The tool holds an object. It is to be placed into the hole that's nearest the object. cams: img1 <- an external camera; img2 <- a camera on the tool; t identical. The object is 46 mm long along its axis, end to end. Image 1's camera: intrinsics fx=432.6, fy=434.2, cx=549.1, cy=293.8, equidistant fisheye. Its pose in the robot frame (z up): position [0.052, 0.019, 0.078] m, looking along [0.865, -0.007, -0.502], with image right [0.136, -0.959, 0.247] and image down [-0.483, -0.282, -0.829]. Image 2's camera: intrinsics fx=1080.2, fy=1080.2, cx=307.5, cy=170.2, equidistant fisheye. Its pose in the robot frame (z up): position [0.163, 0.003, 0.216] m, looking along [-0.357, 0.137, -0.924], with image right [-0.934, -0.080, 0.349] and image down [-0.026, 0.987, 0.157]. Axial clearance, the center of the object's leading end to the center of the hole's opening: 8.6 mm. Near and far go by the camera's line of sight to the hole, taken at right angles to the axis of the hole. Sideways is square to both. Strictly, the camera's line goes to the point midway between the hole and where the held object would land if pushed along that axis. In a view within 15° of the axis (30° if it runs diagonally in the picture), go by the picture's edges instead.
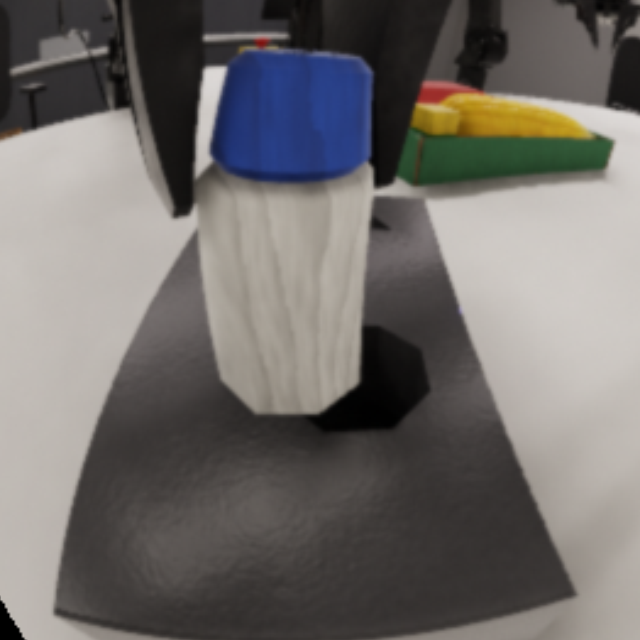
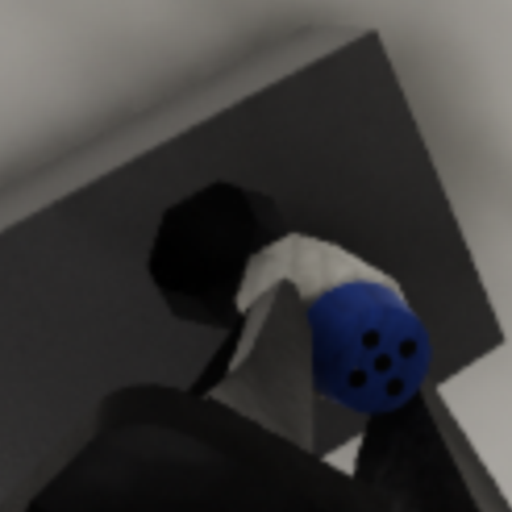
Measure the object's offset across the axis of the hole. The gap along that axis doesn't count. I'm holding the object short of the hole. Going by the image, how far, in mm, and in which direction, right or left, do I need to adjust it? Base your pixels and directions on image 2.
11.6 mm, left
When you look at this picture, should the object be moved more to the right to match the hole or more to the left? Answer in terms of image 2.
left
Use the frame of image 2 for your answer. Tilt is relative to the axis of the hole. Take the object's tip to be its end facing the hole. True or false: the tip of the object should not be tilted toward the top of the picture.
False
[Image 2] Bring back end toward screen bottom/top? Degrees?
Toward screen bottom, 1.6°
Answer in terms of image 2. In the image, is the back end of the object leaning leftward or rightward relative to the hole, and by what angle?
Leftward, 2.7°
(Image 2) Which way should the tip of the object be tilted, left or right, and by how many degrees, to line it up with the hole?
Left, 2.7 degrees
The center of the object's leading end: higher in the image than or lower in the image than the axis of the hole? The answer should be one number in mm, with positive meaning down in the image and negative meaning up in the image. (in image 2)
5.9
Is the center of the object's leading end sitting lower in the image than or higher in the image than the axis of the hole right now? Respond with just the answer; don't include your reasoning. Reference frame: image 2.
Lower
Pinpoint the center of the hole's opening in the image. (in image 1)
[354, 372]
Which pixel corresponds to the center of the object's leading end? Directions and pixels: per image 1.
[292, 369]
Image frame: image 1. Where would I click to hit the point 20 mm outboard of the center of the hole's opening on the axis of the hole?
[352, 280]
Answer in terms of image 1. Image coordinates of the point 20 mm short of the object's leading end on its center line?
[285, 254]
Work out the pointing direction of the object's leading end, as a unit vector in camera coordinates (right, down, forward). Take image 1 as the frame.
[-0.28, 0.84, 0.46]
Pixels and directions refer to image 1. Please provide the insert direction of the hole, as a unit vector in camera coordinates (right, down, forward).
[-0.25, 0.83, 0.50]
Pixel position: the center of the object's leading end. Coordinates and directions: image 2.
[293, 292]
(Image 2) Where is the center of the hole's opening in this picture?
[222, 256]
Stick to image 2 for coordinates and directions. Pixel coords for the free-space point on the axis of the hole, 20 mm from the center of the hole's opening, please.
[254, 283]
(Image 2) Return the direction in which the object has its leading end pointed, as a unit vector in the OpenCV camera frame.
[-0.31, -0.13, 0.94]
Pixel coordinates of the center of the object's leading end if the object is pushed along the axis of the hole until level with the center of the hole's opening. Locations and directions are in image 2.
[279, 281]
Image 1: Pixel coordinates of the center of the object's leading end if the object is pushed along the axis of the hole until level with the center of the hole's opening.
[298, 405]
